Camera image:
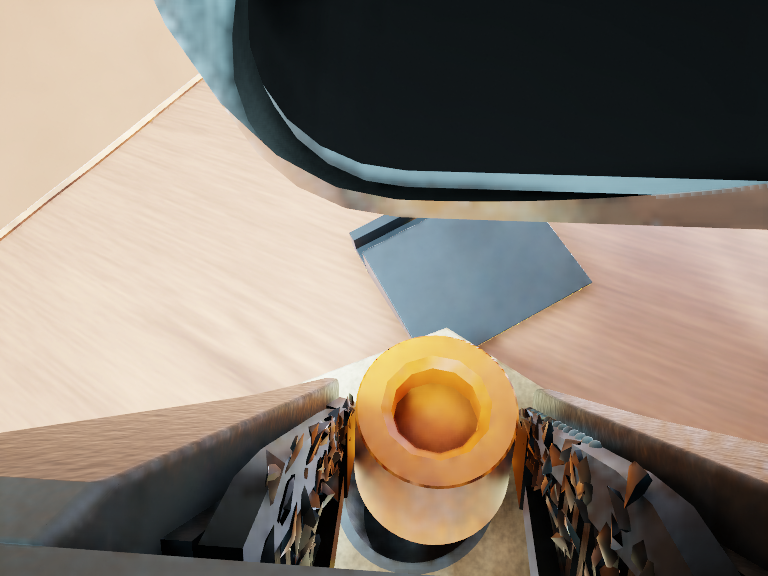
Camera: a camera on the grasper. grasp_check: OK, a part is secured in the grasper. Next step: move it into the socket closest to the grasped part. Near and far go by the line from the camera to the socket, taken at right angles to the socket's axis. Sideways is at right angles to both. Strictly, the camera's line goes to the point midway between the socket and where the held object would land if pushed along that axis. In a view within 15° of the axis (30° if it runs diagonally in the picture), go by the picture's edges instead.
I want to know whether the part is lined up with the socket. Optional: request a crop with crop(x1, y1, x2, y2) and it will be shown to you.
crop(320, 266, 630, 576)
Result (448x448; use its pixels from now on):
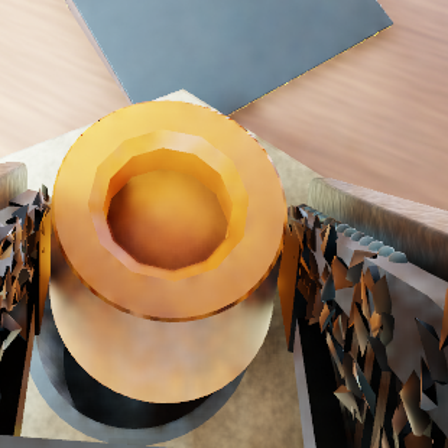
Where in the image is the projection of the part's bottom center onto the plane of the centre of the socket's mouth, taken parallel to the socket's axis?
(174, 316)
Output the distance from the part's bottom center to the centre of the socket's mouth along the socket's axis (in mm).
13.2 mm
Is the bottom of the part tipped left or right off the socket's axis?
left
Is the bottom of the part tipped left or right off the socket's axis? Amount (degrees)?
left, 8.3 degrees
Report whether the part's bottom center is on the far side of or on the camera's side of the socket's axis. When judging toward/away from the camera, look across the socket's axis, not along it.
camera's side
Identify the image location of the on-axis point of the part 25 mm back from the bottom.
(167, 211)
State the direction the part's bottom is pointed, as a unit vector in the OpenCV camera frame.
[0.04, 0.57, 0.82]
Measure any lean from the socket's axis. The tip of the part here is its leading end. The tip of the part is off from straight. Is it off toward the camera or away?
away
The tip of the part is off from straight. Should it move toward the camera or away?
toward
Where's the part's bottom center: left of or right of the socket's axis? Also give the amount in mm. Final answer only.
right, 5.1 mm
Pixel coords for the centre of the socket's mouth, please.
(135, 315)
